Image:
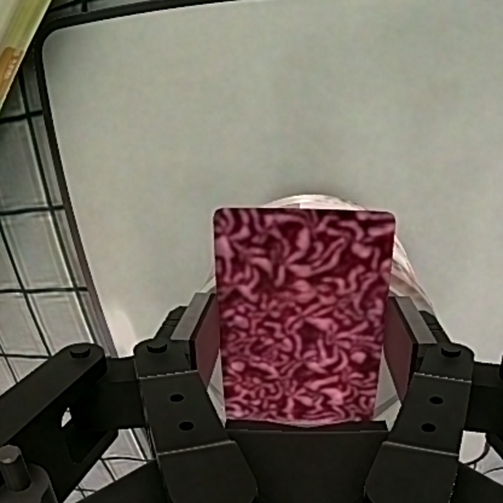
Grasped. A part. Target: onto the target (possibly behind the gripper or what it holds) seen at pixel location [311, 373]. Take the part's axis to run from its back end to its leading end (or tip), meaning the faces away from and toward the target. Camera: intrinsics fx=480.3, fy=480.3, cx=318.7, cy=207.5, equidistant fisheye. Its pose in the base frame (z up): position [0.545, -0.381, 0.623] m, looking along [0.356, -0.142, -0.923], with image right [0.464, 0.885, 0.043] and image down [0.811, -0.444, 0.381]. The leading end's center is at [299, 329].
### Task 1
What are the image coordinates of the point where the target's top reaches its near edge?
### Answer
[308, 252]

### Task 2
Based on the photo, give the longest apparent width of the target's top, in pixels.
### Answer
267 px

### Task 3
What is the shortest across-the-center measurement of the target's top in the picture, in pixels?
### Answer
201 px

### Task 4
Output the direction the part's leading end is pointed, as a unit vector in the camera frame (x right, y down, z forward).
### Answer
[-0.04, -0.30, 0.95]

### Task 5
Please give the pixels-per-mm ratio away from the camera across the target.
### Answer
1.9

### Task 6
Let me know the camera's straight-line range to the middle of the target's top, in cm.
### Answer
18.4 cm

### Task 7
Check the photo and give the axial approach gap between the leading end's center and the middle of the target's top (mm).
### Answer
4.4 mm

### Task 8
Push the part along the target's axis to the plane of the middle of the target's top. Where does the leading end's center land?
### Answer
[299, 321]

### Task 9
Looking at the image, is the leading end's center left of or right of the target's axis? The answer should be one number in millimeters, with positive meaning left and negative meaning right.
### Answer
+3.6

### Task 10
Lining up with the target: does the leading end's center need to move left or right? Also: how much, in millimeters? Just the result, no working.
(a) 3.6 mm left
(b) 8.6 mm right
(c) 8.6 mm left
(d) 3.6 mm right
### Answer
d

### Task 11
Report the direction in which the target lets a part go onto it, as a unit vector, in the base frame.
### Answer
[0.00, 0.00, -1.00]

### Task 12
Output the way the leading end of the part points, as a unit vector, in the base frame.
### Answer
[0.07, -0.04, -1.00]

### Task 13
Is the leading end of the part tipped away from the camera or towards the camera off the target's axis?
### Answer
away

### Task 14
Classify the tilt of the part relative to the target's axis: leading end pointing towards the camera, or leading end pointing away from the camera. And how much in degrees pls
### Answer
away, 5°

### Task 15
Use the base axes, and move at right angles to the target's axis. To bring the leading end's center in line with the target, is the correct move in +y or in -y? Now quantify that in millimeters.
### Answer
-y, 7.9 mm

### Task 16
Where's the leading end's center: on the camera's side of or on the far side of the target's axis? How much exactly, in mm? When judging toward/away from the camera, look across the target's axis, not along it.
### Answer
camera's side, 24.4 mm

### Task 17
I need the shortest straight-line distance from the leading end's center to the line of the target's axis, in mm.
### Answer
24.6 mm
